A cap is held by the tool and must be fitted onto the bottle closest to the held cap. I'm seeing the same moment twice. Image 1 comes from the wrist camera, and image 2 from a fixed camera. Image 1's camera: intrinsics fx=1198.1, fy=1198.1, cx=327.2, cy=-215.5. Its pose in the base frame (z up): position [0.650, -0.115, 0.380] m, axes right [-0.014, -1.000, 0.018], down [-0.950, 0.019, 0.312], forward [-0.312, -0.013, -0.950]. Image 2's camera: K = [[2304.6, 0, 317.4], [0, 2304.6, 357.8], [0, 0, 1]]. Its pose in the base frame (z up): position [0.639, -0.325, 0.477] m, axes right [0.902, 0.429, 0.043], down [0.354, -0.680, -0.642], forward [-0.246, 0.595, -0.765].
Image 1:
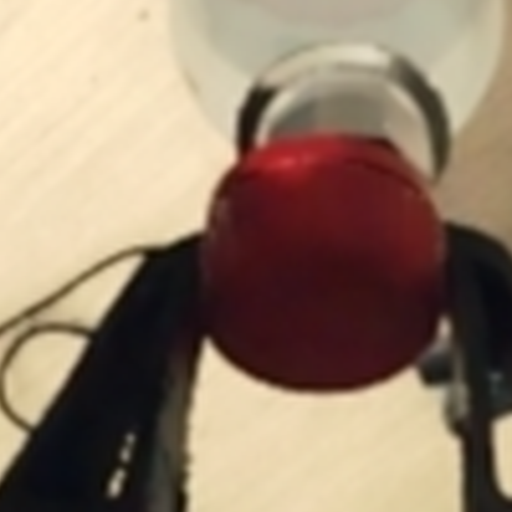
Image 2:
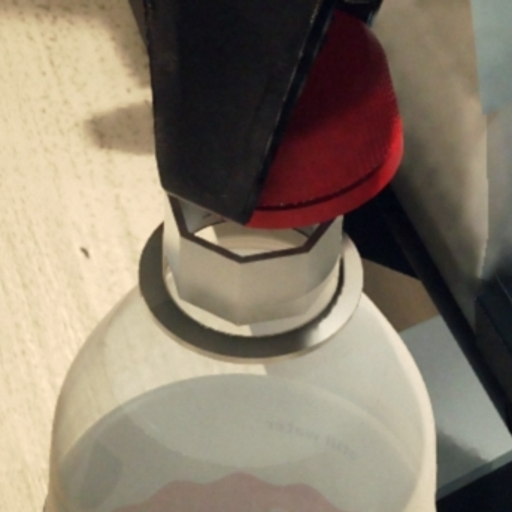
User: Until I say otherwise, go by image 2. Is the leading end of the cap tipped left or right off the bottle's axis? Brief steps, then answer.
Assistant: Leading end at [295, 157]
10 mm back along its center line: [282, 101]
If it were straight, that would be at [297, 105]
The difference has a component of 14.9 px left
At about 7.29 px/mm, that's 14.9 / 7.29 = 2.0 mm
Its rear end leans asin(2.0 / 10) = 12° that way, so its leading end points right
Final answer: right
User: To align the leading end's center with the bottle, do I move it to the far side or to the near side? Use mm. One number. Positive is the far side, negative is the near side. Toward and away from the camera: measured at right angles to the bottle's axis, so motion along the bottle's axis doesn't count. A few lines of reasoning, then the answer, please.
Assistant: Image 2: leading end at [295, 157], bottle at [253, 197]
Image 1: leading end at [322, 215], bottle at [346, 209]
Let g be the gap along the axis, d the offset away from image 2's camera, and s the offset to the right in image 2
s ≈ 5.7 mm
In image 2 it looks 5.8 mm out along the axis: 0.69 g + 0.72 d - 0.01 s = 5.8
In image 1 it looks -3.2 mm across the axis (right is positive): -0.92 d - 0.38 s = -3.2
Solving: g = 7.3 mm, d = 1.1 mm
Final answer: -1.1
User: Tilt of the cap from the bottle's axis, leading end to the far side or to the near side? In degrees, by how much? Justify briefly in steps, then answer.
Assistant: If it were straight, the cap would be seen about 45° from end-on
It's seen about 52° from end-on
Its rear end leans 52 - 45 = 7° to the far side, so its leading end points to the near side
Final answer: near side, 7°
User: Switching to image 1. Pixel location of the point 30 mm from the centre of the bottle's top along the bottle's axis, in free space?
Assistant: [354, 378]
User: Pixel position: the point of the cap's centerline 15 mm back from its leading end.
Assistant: [322, 318]
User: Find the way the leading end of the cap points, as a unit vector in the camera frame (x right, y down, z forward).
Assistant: [-0.01, -0.52, 0.85]
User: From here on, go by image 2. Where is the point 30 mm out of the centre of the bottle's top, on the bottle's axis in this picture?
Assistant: [257, 40]
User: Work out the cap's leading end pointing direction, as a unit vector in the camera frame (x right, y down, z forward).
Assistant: [0.16, 0.72, 0.68]
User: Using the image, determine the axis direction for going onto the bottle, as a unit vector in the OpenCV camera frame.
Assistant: [-0.04, 0.64, 0.77]
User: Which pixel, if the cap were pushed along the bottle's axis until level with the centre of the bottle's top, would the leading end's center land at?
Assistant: [293, 193]
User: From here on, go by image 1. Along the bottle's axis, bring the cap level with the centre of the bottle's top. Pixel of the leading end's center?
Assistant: [321, 181]
